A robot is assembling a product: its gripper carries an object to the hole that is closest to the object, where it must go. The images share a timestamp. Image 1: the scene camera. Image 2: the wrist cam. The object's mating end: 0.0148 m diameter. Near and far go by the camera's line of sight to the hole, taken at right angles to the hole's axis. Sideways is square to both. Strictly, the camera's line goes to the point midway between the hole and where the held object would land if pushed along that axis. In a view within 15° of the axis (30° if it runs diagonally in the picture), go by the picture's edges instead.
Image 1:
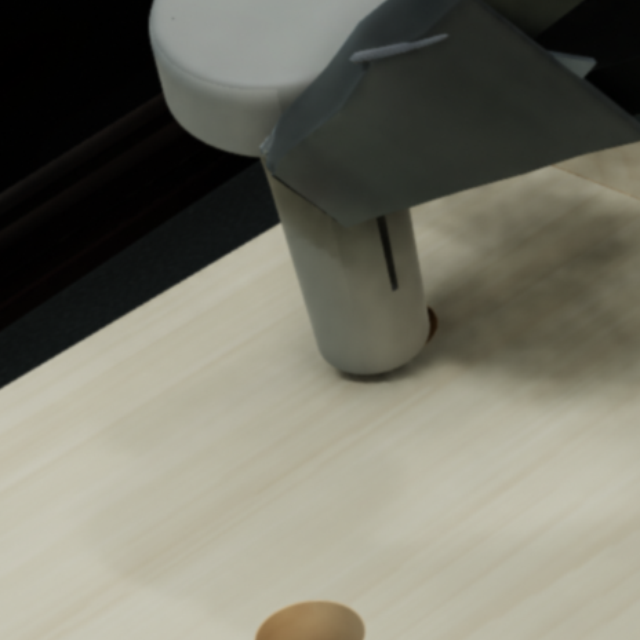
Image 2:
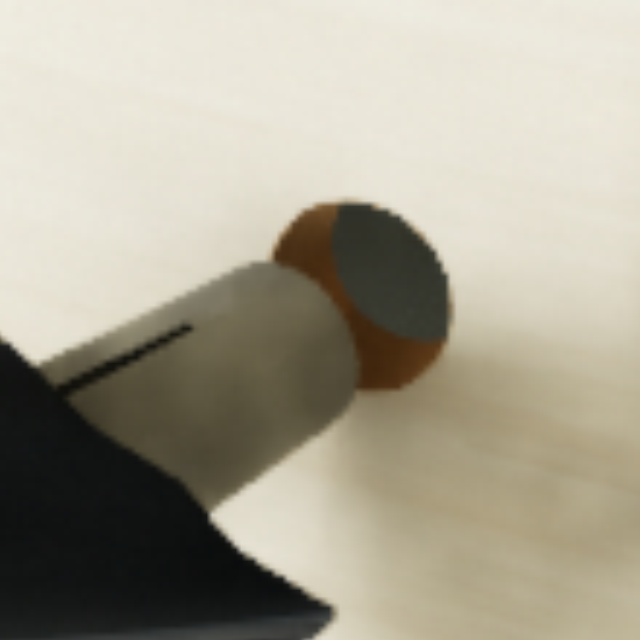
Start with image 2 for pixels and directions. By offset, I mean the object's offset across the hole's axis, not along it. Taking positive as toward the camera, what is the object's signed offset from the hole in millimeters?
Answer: -6.1 mm
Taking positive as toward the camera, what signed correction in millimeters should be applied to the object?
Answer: +6.1 mm
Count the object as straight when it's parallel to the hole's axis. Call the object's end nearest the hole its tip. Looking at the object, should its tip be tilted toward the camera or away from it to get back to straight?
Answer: away
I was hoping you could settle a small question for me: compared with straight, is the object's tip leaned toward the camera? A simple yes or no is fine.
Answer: Yes
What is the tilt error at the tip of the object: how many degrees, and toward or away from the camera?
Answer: 11.1° toward the camera
